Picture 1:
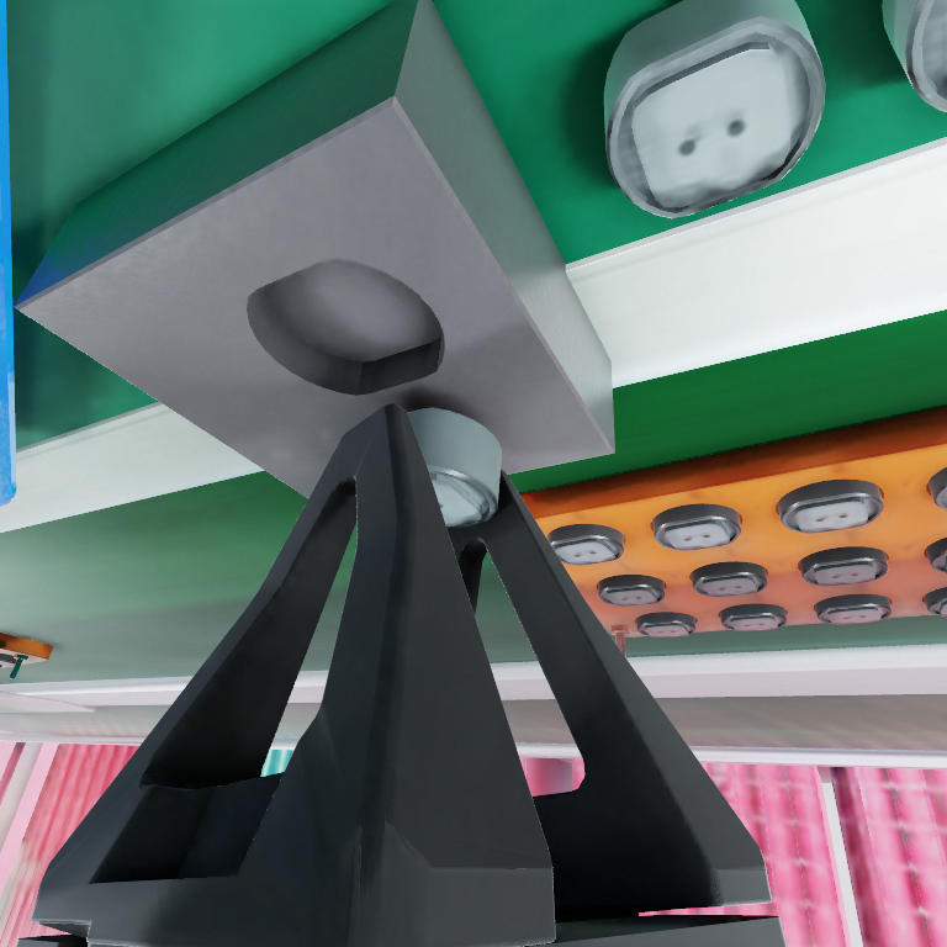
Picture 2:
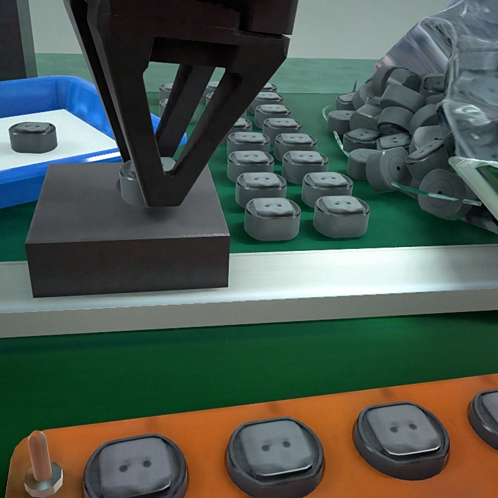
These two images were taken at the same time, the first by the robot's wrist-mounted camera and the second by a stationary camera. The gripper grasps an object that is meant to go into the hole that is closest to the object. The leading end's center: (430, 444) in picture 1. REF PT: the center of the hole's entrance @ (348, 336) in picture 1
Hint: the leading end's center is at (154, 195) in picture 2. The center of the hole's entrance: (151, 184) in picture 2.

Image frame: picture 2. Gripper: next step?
Move the object 26.4 mm farther from the camera. Then slide it straight in.
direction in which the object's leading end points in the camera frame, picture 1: [0.09, -0.87, 0.48]
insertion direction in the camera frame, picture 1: [0.08, -0.86, 0.50]
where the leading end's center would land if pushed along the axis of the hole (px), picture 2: (155, 208)
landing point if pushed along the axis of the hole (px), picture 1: (434, 419)
